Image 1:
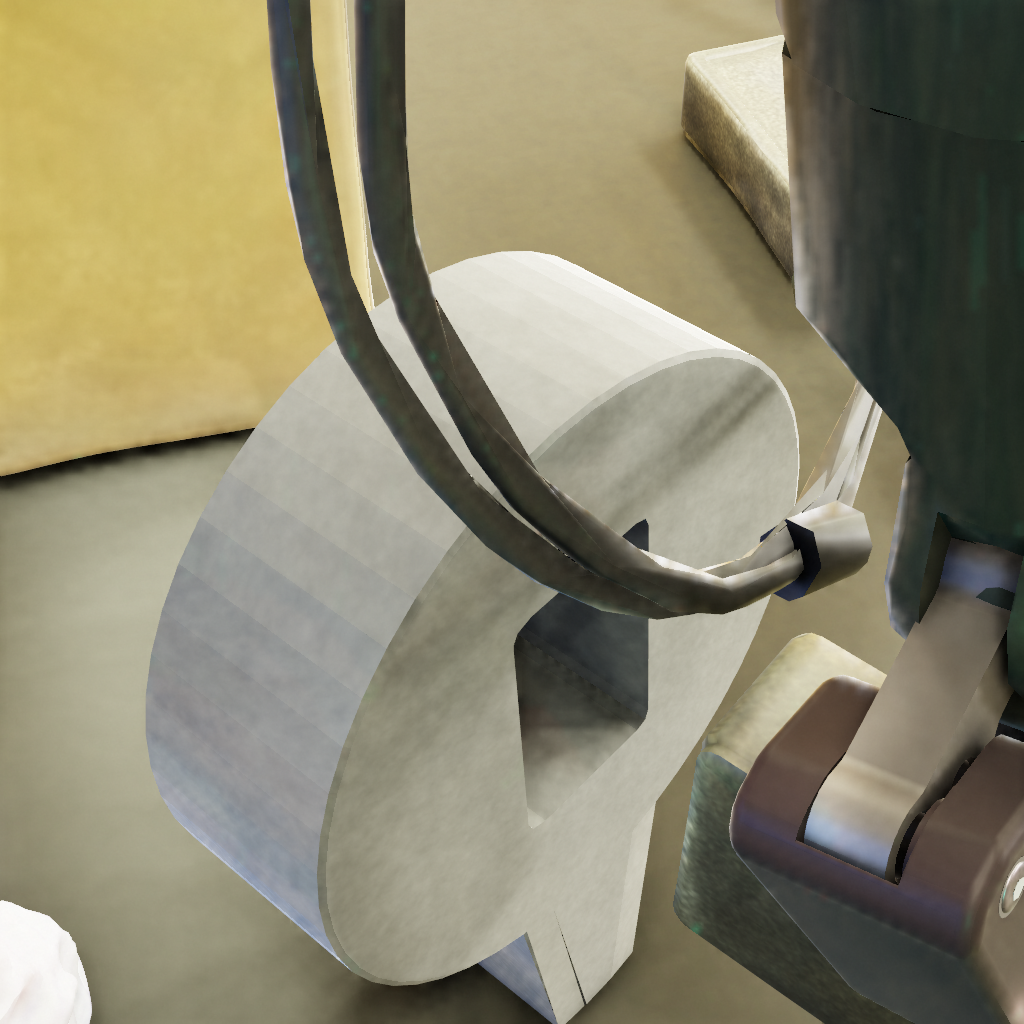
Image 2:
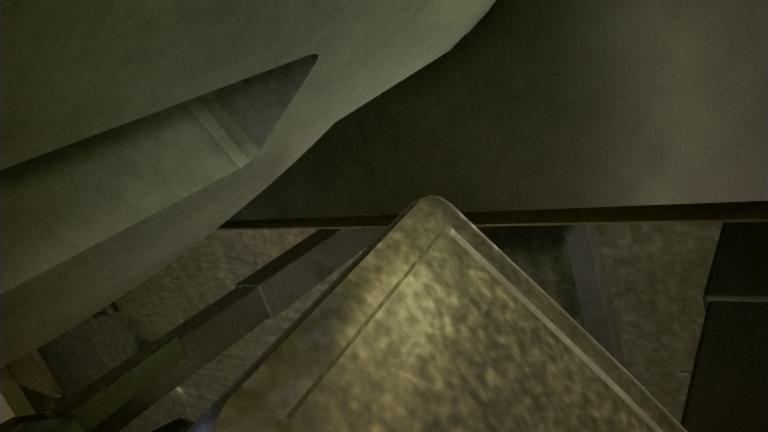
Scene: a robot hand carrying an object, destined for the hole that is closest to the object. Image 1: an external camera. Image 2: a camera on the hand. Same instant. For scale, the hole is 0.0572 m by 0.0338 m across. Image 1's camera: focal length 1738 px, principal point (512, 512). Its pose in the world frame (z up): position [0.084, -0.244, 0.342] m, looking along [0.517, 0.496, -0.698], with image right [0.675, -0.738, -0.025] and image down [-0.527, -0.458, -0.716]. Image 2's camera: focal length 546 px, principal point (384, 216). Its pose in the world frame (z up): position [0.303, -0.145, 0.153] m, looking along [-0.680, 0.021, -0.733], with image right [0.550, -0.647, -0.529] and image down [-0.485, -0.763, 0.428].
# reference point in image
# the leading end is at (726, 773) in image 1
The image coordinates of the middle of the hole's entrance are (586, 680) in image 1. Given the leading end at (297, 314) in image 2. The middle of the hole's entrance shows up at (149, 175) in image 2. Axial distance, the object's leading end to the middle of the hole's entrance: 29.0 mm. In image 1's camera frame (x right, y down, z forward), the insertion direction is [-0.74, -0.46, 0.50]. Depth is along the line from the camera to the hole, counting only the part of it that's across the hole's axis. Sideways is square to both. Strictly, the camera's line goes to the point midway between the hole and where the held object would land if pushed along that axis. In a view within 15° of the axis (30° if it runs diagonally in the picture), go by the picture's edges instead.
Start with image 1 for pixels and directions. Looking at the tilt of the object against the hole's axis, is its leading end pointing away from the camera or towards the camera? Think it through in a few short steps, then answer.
Leading end at (726, 773)
10 mm back along its center line: (776, 805)
If it were straight, that would be at (774, 806)
The difference has a component of 1.4 px away from the camera
At about 1.87 px/mm, that's 1.4 / 1.87 = 0.7 mm
Its back end leans asin(0.7 / 10) = 4° that way, so its leading end points towards the camera
Final answer: towards
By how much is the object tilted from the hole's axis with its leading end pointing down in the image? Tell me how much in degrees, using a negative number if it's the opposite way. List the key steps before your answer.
Leading end at (726, 773)
10 mm back along its center line: (776, 805)
If it were straight, that would be at (774, 806)
The difference has a component of 2.1 px up in the image
At about 6.1 px/mm, that's 2.1 / 6.1 = 0.3 mm
Its back end leans asin(0.3 / 10) = 2° that way, so its leading end points down in the image
Final answer: 2
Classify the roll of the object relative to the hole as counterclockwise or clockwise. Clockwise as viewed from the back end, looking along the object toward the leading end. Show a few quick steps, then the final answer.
Across its leading end, its midline runs from (675, 832) to (774, 717)
Matched to the hole, that would run from (675, 834) to (774, 716)
So it's rolled about 2° clockwise
Final answer: clockwise
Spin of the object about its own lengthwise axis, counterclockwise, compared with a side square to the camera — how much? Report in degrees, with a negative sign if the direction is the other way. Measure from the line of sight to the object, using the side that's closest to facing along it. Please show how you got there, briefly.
Across its leading end, its midline runs from (675, 832) to (774, 717)
Square to the camera, that would run from (679, 850) to (771, 697)
So it's rolled about 33° clockwise
Final answer: -33
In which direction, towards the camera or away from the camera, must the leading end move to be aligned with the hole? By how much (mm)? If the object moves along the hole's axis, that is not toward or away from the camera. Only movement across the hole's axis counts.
towards, 3.4 mm
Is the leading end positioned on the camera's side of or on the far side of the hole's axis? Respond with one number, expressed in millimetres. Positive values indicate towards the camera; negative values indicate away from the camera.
-3.4
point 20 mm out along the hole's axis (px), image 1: (677, 741)
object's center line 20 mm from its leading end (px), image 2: (395, 414)
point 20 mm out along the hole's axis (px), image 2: (238, 281)
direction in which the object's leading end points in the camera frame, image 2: [-0.70, -0.71, 0.04]
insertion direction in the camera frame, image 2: [-0.65, -0.76, 0.02]
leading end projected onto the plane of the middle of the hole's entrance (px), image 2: (169, 161)
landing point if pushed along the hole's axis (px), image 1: (593, 685)
